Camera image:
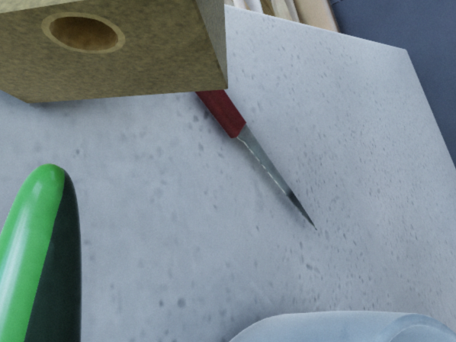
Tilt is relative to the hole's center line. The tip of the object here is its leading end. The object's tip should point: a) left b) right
b
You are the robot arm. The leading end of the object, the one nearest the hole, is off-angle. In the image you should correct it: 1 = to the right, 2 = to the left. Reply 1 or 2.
1
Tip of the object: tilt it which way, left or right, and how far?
1.9° to the right
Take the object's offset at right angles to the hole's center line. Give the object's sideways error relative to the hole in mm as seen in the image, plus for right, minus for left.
-1.9 mm
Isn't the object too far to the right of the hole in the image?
No
